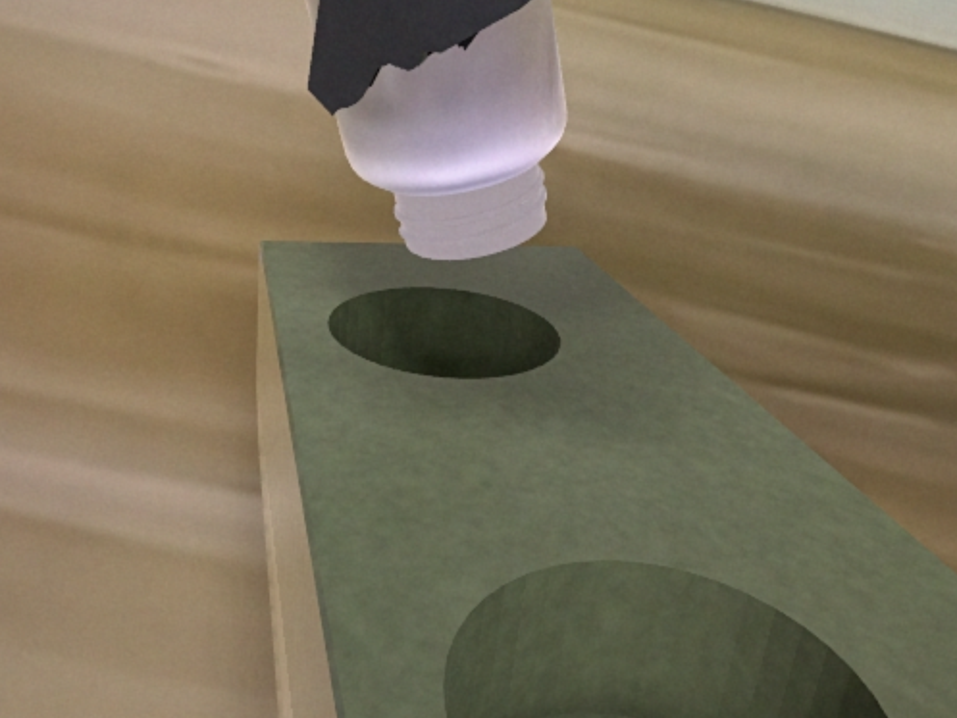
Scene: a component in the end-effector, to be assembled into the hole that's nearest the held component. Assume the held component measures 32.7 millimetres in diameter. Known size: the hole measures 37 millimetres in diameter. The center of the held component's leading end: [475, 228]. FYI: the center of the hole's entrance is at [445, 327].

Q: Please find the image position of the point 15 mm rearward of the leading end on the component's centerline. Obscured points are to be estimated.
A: [456, 134]
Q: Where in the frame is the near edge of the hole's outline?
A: [438, 377]
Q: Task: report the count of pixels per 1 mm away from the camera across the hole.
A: 2.4
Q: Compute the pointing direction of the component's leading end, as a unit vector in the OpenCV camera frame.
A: [0.19, 0.88, 0.45]
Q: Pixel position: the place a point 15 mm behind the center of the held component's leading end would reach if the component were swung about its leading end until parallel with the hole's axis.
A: [486, 130]
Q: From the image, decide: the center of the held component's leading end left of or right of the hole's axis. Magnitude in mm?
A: 3 mm right
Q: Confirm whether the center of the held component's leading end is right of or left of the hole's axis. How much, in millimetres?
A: 3 mm right
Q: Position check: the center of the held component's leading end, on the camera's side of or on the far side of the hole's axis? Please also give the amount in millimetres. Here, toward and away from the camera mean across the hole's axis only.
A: 0 mm
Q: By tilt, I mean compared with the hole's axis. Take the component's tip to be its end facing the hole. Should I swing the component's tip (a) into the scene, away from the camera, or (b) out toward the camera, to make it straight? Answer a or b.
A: b
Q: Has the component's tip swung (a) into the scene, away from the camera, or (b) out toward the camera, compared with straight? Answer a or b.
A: a
